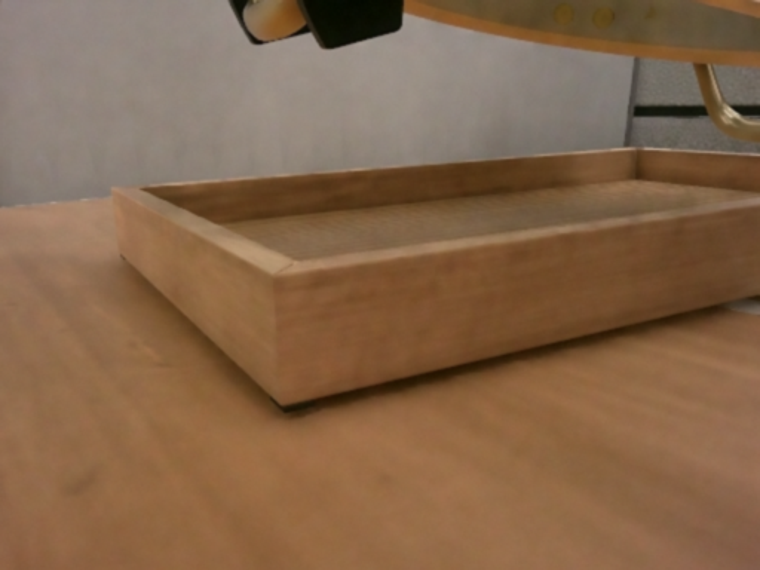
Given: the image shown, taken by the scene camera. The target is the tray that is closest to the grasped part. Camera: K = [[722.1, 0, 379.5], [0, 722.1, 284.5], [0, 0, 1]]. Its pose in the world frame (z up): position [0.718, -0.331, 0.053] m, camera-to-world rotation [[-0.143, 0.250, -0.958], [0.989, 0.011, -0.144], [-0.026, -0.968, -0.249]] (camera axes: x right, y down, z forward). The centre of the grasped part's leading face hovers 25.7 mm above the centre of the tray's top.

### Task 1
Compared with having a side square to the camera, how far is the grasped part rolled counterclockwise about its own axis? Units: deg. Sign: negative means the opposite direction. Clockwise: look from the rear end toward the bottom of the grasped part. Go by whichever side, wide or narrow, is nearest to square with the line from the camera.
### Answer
34.7
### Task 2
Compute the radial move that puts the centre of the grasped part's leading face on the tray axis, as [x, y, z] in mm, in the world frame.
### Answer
[2.0, -0.5, 0.0]
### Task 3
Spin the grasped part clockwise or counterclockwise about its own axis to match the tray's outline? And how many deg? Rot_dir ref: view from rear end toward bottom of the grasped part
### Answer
counterclockwise, 7.0 deg
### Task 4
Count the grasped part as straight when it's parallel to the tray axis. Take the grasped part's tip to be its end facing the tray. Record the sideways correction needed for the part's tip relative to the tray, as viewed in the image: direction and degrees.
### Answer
Right, 11.9°
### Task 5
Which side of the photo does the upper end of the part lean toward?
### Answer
The right.
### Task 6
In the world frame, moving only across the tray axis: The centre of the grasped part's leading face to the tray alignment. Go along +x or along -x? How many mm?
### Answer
Hard to tell from this view: somewhere between 3.0 mm -x and 13.0 mm +x. I'd look again from closer, or from another side.
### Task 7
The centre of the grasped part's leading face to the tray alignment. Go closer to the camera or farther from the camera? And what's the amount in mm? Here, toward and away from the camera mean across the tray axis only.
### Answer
Unclear from this view: probably between 5.0 mm closer and 14.0 mm farther. A closer look or another angle would help.
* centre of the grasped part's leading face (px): (550, 100)
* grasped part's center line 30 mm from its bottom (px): (573, 5)
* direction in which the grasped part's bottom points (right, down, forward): [-0.18, 0.95, 0.26]
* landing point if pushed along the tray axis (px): (548, 177)
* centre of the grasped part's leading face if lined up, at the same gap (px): (549, 100)
